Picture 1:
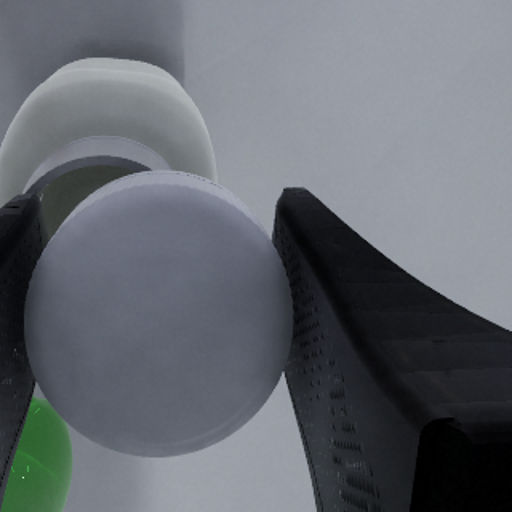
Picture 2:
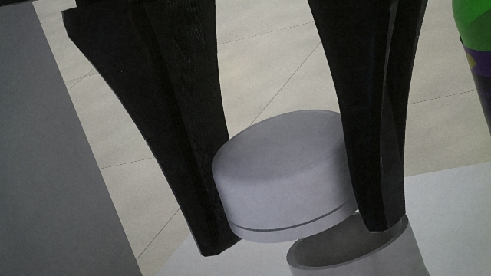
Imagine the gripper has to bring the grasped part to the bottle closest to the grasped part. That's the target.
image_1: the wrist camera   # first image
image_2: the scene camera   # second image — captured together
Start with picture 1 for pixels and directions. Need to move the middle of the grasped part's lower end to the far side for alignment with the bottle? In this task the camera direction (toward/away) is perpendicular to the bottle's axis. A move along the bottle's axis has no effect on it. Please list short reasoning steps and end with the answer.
Picture 1: leading end at (161,289), bottle at (101,247)
Picture 2: leading end at (299,201), bottle at (346,238)
Let g be the gap along the axis, d the offset away from picture 1's camera, and s the offset to the right in picture 1
s ≈ 10.1 mm
In picture 1 it looks 5.9 mm out along the axis: 0.32 g + 0.94 d - 0.12 s = 5.9
In picture 2 it looks 13.2 mm out along the axis: 0.93 g + 0.35 d + 0.12 s = 13.2
Solving: g = 11.5 mm, d = 3.6 mm
Answer: No
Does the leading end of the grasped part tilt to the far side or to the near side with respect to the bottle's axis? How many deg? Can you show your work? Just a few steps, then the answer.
If it were straight, the grasped part would be seen about 22° from end-on
It's seen about 15° from end-on
Its tail end leans 22 - 15 = 7° to the near side, so its leading end points to the far side
Answer: 7 degrees to the far side
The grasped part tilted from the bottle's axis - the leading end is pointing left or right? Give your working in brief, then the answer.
Leading end at (161,289)
10 mm back along its center line: (160,306)
If it were straight, that would be at (165,314)
The difference has a component of 4.4 px left
At about 6.68 px/mm, that's 4.4 / 6.68 = 0.7 mm
Its tail end leans asin(0.7 / 10) = 4° that way, so its leading end points right
Answer: Right
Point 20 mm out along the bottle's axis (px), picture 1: (96,290)
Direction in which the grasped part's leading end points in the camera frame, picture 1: [-0.05, 0.03, 1.00]
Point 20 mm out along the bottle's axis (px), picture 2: (322,169)
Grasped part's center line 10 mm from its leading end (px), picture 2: (288,168)
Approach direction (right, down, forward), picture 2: [0.33, 0.90, 0.29]
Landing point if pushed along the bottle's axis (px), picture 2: (314,239)
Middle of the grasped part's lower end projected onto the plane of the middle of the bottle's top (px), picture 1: (158,264)
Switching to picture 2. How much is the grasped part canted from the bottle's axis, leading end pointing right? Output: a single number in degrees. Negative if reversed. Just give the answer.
-1
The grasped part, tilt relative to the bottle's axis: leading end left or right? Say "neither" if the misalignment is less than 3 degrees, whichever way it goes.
neither
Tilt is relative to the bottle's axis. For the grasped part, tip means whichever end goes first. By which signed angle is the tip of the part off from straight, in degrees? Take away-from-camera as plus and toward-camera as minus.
+8°
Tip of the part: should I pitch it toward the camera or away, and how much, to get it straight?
Toward, 8°
